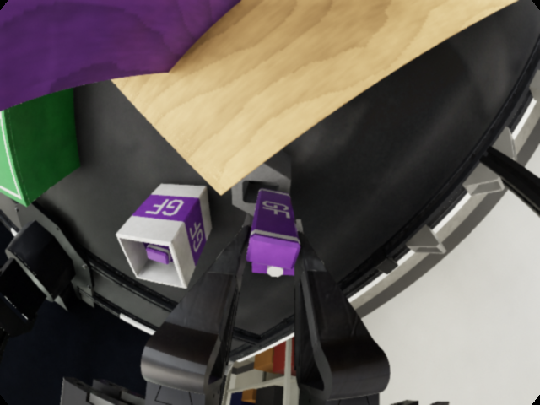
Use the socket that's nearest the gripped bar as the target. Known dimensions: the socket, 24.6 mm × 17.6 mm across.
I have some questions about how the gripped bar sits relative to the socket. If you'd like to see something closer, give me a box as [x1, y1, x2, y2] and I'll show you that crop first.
[200, 130, 360, 290]
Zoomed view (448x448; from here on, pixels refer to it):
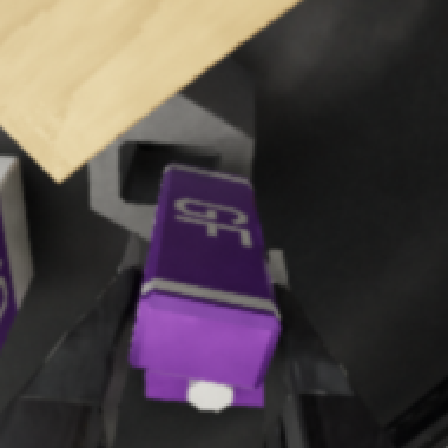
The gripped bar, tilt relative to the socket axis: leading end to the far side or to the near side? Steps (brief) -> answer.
If it were straight, the gripped bar would be seen about 31° from end-on
It's seen about 20° from end-on
Its rear end leans 31 - 20 = 11° to the near side, so its leading end points to the far side
So: Far side
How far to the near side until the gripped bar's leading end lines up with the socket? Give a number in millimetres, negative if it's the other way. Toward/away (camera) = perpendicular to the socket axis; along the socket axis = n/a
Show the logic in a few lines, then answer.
Leading end at (203,193), socket at (168,176)
Gap along the axis ≈ 8.2 mm
Pushed straight in, it lands at (206,176)
Its miss has a component of 6.2 px to the near side
Scale that way ≈ 3.58 px/mm
Offset = 6.2 / 3.58 = 1.7 mm
So: -1.7
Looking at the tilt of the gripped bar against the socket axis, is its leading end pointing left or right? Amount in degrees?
2 degrees left
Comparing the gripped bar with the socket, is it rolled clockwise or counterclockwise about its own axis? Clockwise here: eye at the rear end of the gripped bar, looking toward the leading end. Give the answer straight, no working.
Clockwise
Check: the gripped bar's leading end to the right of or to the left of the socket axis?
Right
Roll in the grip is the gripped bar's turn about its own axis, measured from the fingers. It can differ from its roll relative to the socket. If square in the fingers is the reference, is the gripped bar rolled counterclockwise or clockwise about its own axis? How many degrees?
7 degrees clockwise
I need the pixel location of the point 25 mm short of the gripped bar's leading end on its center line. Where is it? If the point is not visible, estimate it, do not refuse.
(203,237)
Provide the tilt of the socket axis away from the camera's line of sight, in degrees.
30
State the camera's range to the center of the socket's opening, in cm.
15.5 cm
